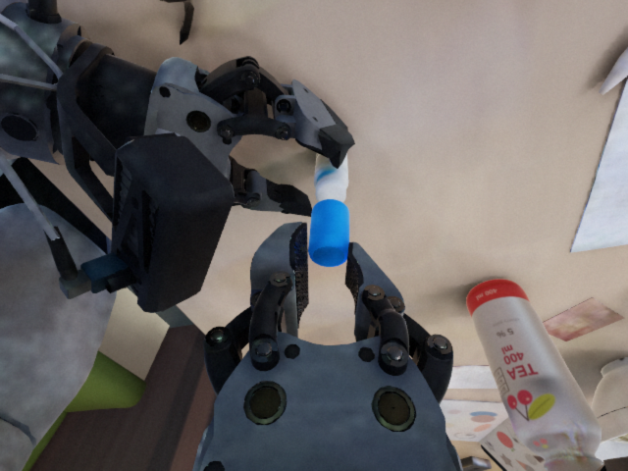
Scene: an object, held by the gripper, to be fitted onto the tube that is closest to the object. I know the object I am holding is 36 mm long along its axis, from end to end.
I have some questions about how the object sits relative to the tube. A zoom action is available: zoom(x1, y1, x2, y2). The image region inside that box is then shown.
zoom(270, 160, 400, 290)
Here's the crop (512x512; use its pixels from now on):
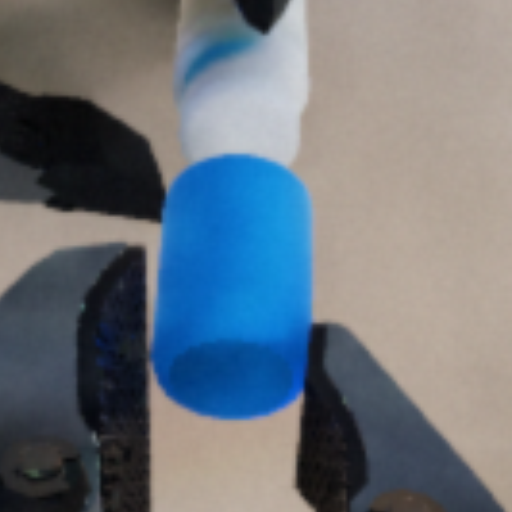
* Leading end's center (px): (237,209)
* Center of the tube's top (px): (238,141)
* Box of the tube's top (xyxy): [178, 88, 300, 190]
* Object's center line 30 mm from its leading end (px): (232,347)
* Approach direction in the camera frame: [0.06, -0.66, 0.75]
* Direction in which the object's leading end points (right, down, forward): [0.06, -0.74, 0.67]
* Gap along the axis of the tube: 20.9 mm
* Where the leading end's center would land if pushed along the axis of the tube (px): (239,138)

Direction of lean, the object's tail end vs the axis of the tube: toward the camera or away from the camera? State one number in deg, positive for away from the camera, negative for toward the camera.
+6.4
